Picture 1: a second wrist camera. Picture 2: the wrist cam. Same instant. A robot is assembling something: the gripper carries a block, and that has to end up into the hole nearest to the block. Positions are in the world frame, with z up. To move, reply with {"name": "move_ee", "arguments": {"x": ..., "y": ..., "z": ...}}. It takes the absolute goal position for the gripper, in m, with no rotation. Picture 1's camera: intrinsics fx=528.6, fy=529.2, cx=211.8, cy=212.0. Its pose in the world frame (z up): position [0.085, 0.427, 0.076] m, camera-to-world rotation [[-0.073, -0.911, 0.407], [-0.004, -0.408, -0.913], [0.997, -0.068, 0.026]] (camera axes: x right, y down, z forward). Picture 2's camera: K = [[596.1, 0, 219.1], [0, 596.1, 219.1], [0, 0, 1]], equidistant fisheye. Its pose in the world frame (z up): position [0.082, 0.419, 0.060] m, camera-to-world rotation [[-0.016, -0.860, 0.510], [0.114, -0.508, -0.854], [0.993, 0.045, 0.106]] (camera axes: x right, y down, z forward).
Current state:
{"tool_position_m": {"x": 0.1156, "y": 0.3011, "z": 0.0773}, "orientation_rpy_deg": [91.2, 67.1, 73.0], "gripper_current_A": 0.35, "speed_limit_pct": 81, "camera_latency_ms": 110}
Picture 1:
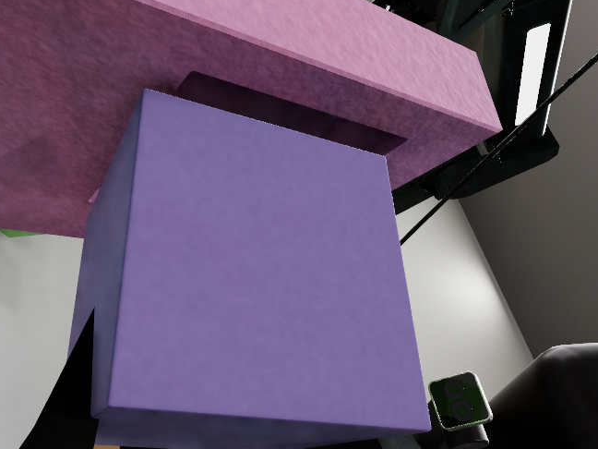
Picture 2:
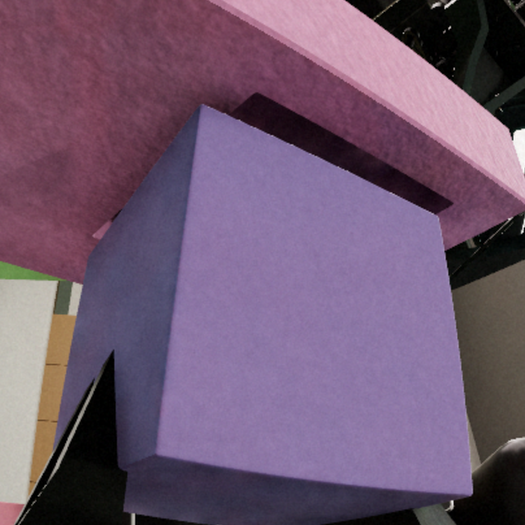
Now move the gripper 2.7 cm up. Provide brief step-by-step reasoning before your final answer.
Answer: Now at {"x": 0.1156, "y": 0.3011, "z": 0.0773}
Move by {"x": 0.0000, "y": 0.0000, "z": 0.0270}
x: 0.1156 + 0.0000 = 0.1156
y: 0.3011 + 0.0000 = 0.3011
z: 0.0773 + 0.0270 = 0.1043
So: {"name": "move_ee", "arguments": {"x": 0.1156, "y": 0.3011, "z": 0.1043}}
